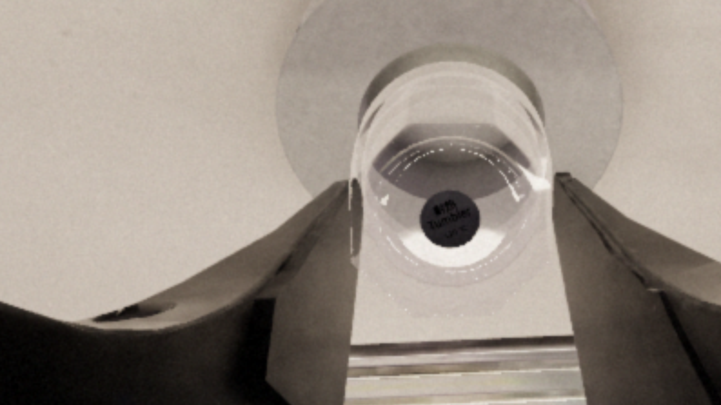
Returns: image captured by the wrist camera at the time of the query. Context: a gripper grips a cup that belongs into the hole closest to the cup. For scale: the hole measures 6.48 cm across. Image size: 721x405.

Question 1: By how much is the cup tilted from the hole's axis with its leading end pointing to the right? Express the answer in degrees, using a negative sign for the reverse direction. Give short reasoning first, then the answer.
Leading end at [452, 158]
50 mm back along its center line: [452, 197]
If it were straight, that would be at [454, 265]
The difference has a component of 1.1 px to the left
At about 3.85 px/mm, that's 1.1 / 3.85 = 0.3 mm
Its tail end leans asin(0.3 / 50) = 0° that way
So: 0
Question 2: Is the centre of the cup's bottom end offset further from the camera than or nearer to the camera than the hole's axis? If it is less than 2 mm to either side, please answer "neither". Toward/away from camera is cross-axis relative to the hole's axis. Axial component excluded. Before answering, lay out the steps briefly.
Leading end at [452, 158], hole at [452, 129]
Gap along the axis ≈ 13.3 mm
Pushed straight in, it lands at [451, 136]
Its miss has a component of 7.2 px further from the camera
Scale that way ≈ 2.42 px/mm
Offset = 7.2 / 2.42 = 3.0 mm
So: further
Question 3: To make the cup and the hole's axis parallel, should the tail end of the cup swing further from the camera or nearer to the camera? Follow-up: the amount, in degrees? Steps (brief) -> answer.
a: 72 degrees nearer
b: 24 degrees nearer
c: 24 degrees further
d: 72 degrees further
If it were straight, the cup would be seen about 35° from end-on
It's seen about 11° from end-on
Its tail end leans 35 - 11 = 24° nearer to the camera, so its leading end points further from the camera
So: c
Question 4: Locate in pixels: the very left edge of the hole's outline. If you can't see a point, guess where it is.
[358, 131]
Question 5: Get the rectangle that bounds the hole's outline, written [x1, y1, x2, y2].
[358, 42, 544, 202]
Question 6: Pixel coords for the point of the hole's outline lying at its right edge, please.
[544, 127]
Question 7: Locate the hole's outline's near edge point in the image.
[450, 42]
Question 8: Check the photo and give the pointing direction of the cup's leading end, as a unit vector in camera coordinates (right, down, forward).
[-0.04, -0.20, 0.98]
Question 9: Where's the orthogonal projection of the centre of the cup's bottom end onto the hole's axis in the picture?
[452, 151]
